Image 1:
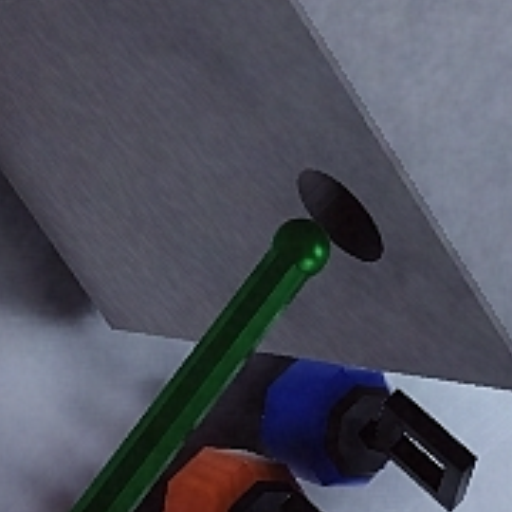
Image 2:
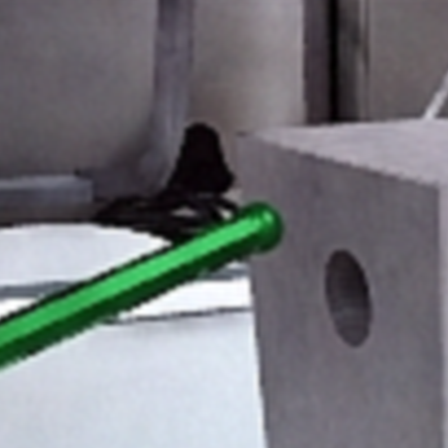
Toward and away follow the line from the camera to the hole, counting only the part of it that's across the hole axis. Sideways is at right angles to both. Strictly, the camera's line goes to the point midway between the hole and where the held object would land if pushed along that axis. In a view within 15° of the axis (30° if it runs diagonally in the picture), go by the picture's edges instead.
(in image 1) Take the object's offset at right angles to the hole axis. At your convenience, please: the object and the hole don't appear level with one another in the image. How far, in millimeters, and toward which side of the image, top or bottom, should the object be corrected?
Toward the bottom, 0.7 mm
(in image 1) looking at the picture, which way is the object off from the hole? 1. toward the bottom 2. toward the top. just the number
2
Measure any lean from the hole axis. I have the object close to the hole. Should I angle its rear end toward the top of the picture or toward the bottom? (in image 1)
Top
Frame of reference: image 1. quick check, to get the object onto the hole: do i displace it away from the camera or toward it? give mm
away from the camera, 9.6 mm
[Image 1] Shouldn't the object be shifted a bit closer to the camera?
No
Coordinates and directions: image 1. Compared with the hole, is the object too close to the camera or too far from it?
Too close
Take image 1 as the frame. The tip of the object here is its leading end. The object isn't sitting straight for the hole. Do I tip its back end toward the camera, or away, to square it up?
Toward
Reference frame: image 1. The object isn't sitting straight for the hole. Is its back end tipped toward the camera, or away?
Away
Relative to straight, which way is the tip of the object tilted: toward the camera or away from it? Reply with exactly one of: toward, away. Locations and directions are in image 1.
toward
